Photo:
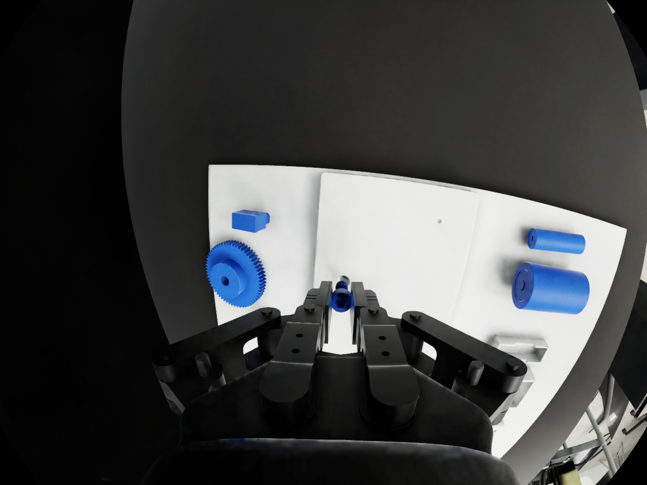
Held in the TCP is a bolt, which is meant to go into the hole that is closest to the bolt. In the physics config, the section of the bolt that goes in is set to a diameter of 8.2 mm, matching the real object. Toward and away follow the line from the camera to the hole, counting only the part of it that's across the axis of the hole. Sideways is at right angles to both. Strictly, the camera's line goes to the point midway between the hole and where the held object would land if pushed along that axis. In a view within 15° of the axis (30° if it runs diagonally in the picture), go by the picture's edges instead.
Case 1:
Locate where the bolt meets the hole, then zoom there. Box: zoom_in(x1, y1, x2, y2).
zoom_in(300, 250, 400, 350)
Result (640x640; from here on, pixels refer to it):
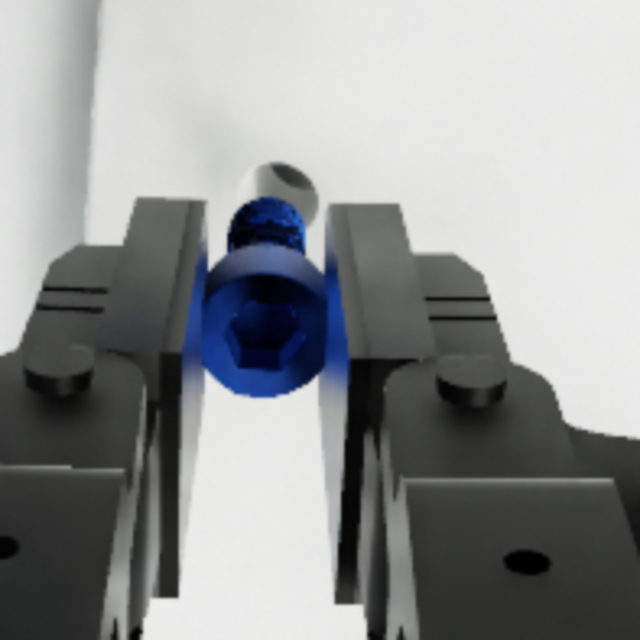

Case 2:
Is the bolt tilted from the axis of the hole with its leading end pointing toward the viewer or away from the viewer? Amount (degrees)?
Away, 10°

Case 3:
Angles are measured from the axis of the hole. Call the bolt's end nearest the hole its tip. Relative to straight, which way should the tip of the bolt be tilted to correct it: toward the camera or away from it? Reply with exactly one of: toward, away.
toward

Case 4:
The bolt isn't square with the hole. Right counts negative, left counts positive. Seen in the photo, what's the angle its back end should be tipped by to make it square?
9°

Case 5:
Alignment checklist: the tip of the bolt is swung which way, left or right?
left
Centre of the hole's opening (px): (277, 200)
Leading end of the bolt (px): (266, 231)
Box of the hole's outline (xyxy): [239, 163, 316, 237]
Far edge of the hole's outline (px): (260, 231)
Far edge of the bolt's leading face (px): (249, 264)
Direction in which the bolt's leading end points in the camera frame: [0.08, -0.18, 0.98]
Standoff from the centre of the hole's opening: 8.5 mm
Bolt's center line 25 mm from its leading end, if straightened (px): (203, 339)
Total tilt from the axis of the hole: 14°
